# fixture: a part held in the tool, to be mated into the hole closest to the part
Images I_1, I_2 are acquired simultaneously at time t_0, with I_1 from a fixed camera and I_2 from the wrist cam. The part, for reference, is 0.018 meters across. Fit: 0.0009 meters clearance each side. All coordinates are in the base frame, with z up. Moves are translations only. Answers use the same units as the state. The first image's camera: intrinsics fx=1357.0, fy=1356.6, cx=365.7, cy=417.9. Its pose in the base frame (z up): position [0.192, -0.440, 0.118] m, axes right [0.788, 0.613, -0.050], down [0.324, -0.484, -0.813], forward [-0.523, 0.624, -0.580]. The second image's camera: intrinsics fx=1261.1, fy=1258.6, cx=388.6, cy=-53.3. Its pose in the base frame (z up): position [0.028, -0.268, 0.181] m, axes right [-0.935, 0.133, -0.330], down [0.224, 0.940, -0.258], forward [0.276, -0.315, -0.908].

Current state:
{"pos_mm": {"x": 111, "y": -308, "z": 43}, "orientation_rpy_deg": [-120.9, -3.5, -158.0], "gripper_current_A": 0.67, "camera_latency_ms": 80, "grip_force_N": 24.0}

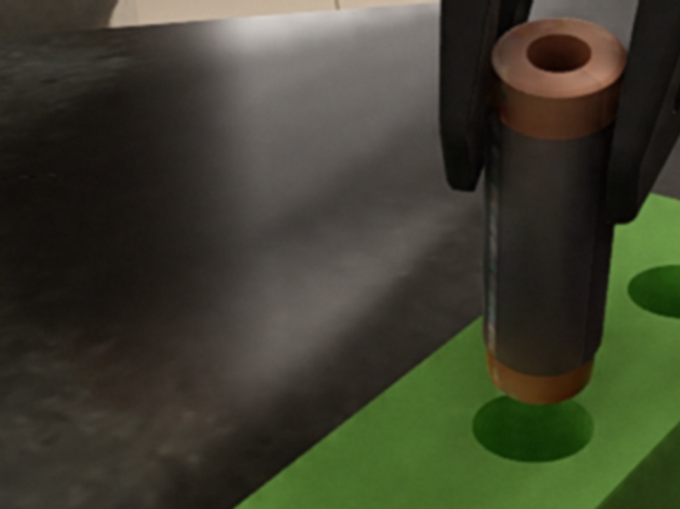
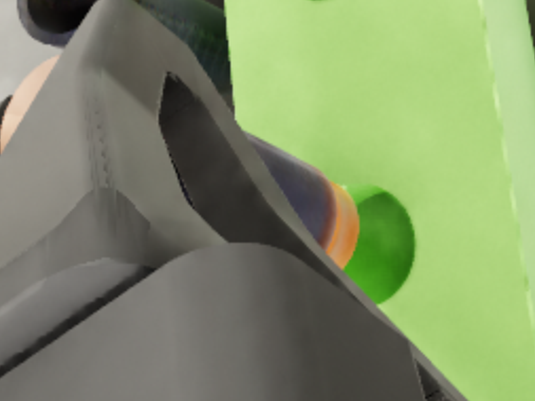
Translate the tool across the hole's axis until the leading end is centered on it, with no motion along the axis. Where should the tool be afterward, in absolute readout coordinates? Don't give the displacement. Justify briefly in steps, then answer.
Now at {"x": 111, "y": -308, "z": 43}
Move by {"x": -2, "y": 1, "z": 0}
x: 111 - 2 = 109
y: -308 + 1 = -307
z: 43 + 0 = 43
Answer: {"x": 109, "y": -307, "z": 43}
